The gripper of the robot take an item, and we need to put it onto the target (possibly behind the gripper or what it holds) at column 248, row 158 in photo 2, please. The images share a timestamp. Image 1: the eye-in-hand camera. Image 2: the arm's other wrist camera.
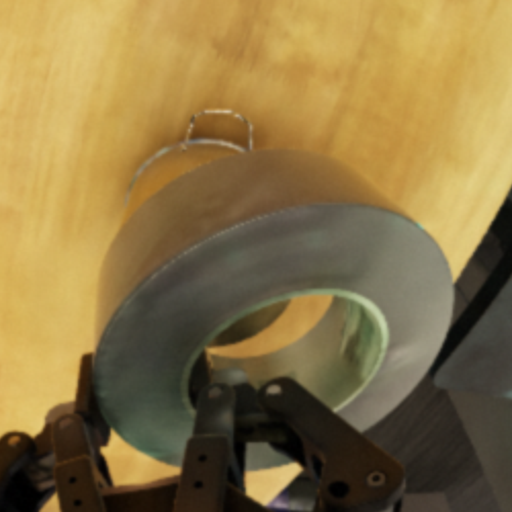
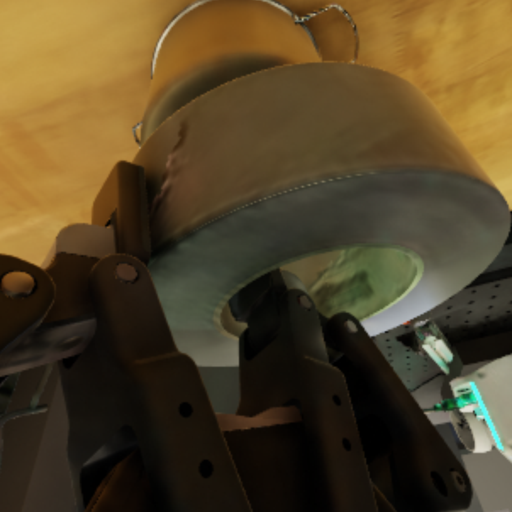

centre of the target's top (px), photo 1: [204, 282]
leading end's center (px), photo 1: [258, 297]
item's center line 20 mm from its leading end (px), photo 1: [270, 327]
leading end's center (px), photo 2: [291, 207]
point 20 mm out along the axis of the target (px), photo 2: [252, 188]
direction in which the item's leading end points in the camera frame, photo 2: [-0.22, -0.79, 0.57]
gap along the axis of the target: 1.6 cm
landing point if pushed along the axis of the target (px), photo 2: [285, 184]
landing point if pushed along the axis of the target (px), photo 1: [254, 276]

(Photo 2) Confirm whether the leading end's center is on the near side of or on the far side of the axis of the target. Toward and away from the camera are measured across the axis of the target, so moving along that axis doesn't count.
far side

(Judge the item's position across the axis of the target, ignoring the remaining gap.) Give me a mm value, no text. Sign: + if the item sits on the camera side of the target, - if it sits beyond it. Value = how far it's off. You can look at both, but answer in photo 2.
-19

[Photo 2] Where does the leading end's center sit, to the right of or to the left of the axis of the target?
right

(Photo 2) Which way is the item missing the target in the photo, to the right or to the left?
It's missing it to the right.

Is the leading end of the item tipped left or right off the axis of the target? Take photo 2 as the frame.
left

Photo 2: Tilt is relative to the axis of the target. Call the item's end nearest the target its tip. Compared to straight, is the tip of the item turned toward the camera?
Yes

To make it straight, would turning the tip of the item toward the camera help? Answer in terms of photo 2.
No
